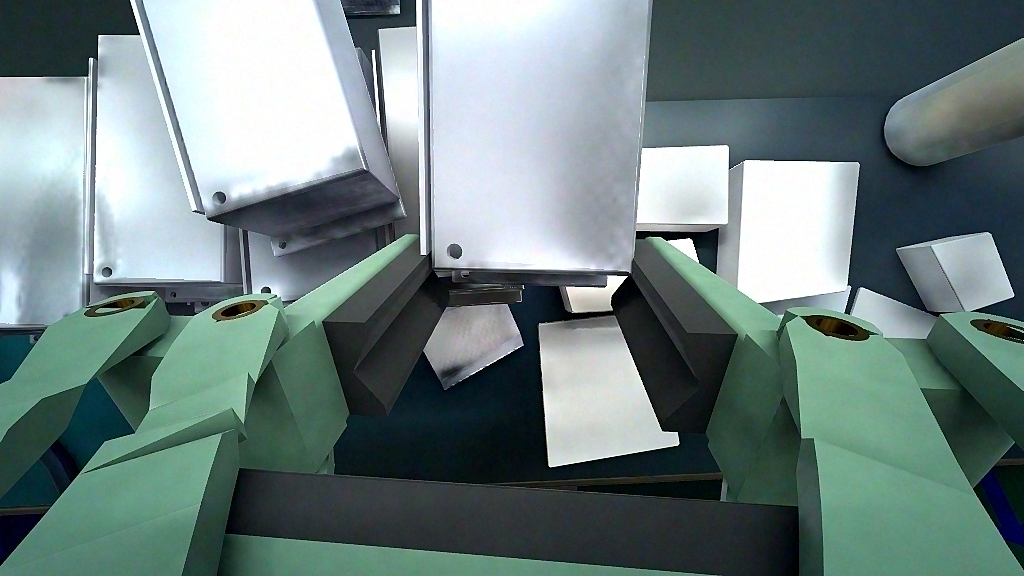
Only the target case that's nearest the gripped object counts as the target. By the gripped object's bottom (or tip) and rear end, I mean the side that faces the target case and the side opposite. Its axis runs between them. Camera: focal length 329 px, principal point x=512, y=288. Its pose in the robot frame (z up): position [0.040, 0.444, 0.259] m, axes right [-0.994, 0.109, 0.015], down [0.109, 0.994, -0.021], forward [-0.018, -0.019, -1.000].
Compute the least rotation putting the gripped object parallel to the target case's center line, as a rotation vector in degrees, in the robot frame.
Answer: [9, -7, 0]

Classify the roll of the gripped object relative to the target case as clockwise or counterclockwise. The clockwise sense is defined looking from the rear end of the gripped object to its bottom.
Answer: Clockwise

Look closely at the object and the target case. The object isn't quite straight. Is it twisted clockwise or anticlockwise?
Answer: clockwise

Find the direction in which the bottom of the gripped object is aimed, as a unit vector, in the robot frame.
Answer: [-0.12, -0.15, -0.98]

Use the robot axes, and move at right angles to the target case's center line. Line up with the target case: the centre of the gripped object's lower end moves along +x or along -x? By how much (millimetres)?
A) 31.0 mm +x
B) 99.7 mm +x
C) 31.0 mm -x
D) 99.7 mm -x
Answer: A

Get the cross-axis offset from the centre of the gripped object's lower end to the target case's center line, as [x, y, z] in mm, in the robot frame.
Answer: [31.0, -5.3, 0.0]

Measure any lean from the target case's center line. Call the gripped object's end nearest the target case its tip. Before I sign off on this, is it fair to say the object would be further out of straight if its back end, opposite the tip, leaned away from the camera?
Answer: No

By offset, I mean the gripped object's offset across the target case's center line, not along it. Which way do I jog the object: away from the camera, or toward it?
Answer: away

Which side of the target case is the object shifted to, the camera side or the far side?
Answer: The camera side, 5.8 mm.

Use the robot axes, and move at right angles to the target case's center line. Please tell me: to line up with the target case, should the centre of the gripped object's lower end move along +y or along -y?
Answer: -y

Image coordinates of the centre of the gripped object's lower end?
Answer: x=532, y=116

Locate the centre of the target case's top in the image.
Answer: x=449, y=145

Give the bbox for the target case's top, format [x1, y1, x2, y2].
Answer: [375, 17, 523, 275]

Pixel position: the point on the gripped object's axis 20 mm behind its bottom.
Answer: x=531, y=88

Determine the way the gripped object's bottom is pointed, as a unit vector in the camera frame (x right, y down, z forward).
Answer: [0.08, -0.14, 0.99]

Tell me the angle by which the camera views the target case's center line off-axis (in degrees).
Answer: 26.2

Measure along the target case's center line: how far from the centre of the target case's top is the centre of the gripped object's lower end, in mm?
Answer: 25.1 mm

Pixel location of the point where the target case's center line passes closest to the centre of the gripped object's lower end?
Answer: x=435, y=109

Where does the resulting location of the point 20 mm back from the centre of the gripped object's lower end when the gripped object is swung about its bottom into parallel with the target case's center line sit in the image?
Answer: x=538, y=75

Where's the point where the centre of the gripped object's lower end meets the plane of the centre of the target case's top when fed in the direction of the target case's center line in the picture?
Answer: x=527, y=150

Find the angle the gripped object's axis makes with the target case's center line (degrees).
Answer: 10.8
